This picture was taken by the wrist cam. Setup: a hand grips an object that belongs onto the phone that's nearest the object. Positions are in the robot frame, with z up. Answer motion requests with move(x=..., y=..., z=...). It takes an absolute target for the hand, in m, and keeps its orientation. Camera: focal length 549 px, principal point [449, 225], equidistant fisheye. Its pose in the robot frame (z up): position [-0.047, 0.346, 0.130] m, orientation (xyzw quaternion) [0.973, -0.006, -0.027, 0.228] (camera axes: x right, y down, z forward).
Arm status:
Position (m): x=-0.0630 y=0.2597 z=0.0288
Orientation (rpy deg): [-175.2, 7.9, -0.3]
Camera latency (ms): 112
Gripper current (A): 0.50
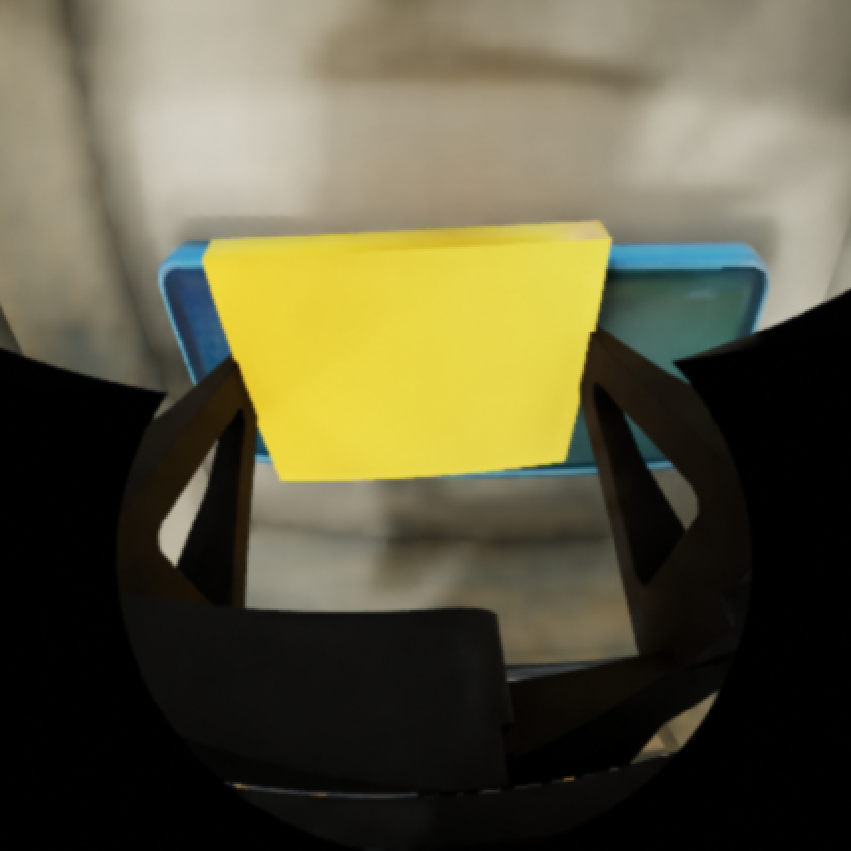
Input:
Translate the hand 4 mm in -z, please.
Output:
move(x=-0.0630, y=0.2597, z=0.0248)

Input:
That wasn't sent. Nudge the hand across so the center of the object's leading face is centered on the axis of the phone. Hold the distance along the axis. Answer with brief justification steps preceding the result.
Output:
Now at x=-0.0630 y=0.2597 z=0.0288
Move by x=0.0106 y=-0.0208 z=0.0000
x: -0.0630 + 0.0106 = -0.0524
y: 0.2597 - 0.0208 = 0.2389
z: 0.0288 + 0.0000 = 0.0288
So: move(x=-0.0524, y=0.2389, z=0.0288)
